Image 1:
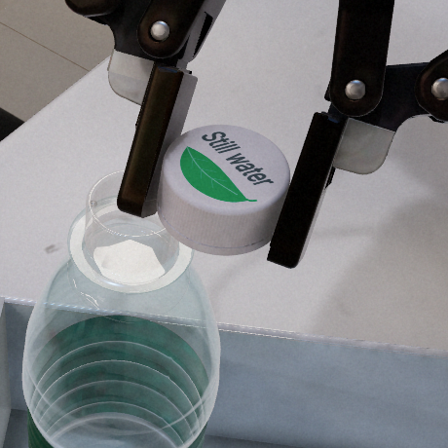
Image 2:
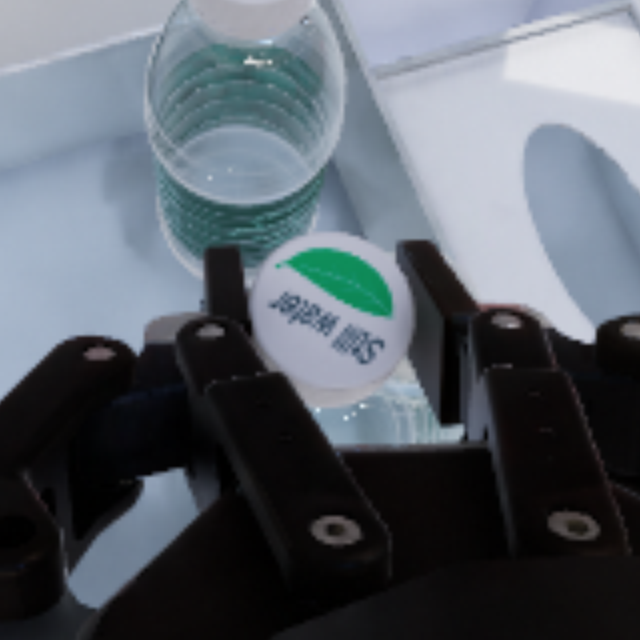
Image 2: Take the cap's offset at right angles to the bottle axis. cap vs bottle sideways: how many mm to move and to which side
21.5 mm, right

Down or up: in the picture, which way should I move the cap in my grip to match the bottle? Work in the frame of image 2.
up

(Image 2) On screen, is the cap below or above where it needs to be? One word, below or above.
below
